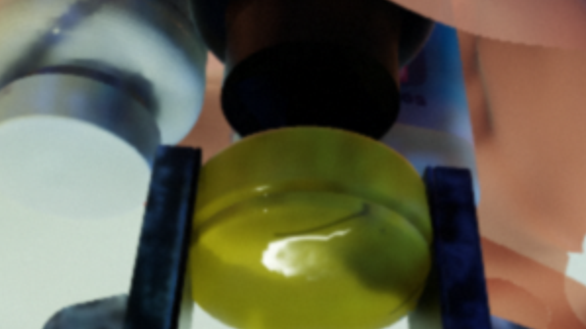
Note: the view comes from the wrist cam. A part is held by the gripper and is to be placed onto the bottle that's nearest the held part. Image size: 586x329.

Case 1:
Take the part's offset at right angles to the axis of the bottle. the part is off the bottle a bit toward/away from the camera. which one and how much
away, 6.8 mm
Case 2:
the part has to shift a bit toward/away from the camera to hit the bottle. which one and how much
toward, 6.8 mm
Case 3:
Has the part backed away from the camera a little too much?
Yes
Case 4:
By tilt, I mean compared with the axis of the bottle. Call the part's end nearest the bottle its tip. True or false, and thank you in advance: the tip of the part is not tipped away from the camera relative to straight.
False
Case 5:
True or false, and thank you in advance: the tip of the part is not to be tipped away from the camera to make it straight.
True
